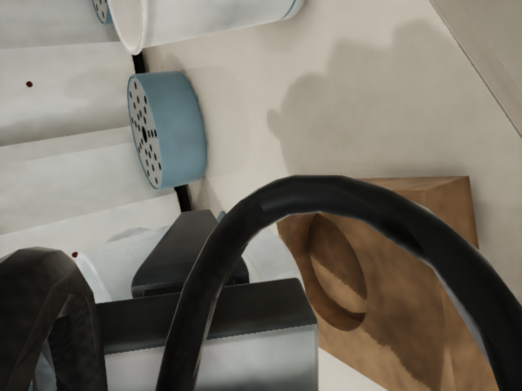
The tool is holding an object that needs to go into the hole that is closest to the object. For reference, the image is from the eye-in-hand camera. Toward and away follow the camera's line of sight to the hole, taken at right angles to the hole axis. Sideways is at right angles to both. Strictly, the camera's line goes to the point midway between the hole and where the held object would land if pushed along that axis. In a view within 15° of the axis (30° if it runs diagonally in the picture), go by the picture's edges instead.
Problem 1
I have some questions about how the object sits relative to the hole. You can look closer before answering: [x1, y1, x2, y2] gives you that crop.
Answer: [220, 90, 480, 350]
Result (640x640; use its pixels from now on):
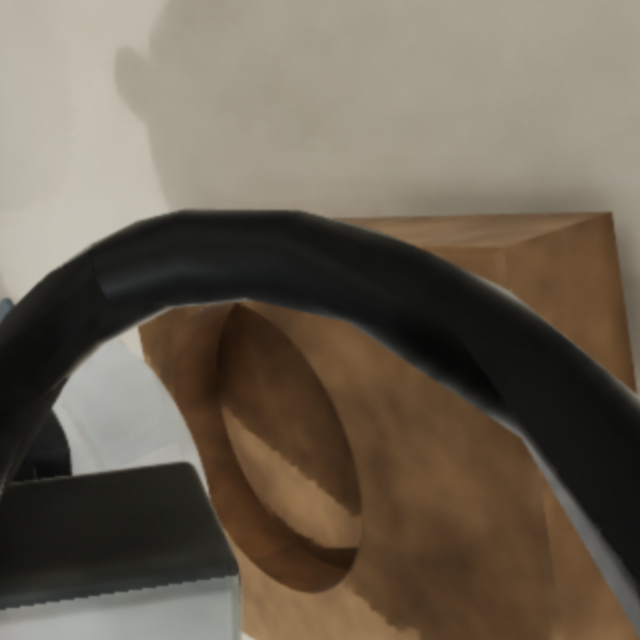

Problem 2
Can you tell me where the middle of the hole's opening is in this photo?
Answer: x=256, y=446

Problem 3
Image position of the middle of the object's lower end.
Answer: x=120, y=456

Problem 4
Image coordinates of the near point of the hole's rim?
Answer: x=339, y=417

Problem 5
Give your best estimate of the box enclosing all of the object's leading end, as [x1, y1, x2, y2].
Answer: [42, 321, 216, 592]

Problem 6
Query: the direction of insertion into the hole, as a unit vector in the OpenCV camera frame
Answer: [0.87, -0.24, 0.43]

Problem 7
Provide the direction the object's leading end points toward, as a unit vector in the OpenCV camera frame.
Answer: [0.80, -0.26, 0.53]

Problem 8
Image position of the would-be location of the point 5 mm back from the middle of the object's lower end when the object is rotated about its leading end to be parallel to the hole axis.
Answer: x=97, y=465

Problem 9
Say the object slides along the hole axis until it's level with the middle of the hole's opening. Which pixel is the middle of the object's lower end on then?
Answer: x=260, y=404

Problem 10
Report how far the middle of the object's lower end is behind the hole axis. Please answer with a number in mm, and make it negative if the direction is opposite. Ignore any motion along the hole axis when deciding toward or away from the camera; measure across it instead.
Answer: -8

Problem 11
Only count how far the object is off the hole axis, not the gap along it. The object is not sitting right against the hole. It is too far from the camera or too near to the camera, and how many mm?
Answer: Too near to the camera, by 8 mm.

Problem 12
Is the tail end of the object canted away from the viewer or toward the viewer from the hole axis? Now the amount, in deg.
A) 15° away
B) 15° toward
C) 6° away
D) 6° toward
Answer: D

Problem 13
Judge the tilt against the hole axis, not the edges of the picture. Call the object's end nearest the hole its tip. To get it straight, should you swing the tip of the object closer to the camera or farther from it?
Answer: closer

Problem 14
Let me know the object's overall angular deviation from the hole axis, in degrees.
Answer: 7
